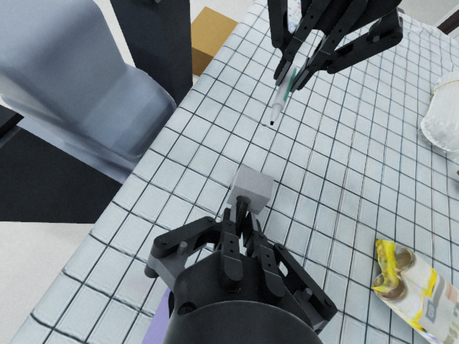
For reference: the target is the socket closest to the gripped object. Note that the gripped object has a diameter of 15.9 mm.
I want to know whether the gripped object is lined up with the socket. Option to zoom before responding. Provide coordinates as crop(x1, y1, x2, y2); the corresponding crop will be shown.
crop(190, 160, 290, 260)
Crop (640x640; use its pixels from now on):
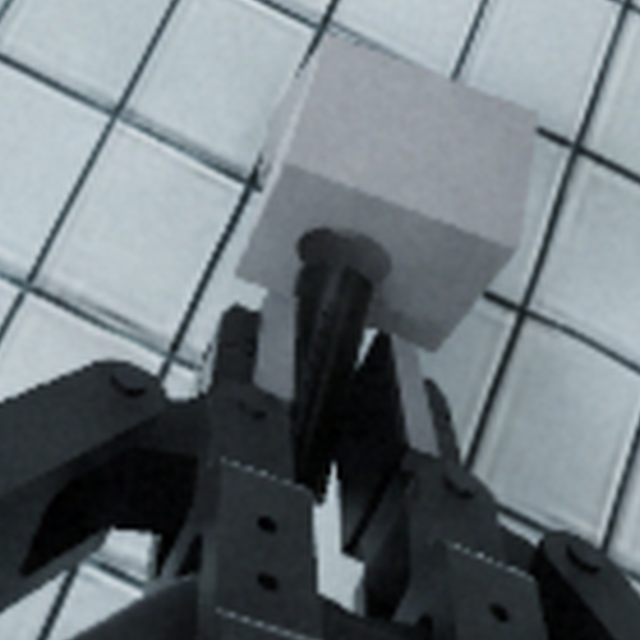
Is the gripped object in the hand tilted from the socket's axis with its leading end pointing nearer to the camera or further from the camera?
Nearer
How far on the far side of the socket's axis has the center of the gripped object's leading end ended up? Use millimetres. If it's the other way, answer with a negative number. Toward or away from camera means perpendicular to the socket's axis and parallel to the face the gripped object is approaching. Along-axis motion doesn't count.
6.3
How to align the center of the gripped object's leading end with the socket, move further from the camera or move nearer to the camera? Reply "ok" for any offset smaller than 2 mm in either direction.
Nearer
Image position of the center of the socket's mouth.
(343, 257)
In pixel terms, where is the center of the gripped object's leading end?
(335, 282)
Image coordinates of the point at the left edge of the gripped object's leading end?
(296, 271)
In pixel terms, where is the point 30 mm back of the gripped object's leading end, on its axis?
(297, 427)
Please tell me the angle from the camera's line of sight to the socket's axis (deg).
55 degrees
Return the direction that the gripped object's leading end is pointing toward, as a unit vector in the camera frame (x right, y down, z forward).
[0.27, -0.76, 0.60]
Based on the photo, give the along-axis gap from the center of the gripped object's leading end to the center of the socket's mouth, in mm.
1.9 mm
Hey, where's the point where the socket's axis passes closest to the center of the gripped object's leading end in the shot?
(341, 265)
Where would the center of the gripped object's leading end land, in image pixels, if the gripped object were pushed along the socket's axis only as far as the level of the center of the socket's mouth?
(337, 275)
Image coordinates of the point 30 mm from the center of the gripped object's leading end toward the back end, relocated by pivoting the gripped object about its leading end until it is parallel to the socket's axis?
(298, 420)
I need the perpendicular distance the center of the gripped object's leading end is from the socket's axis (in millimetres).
6.3 mm
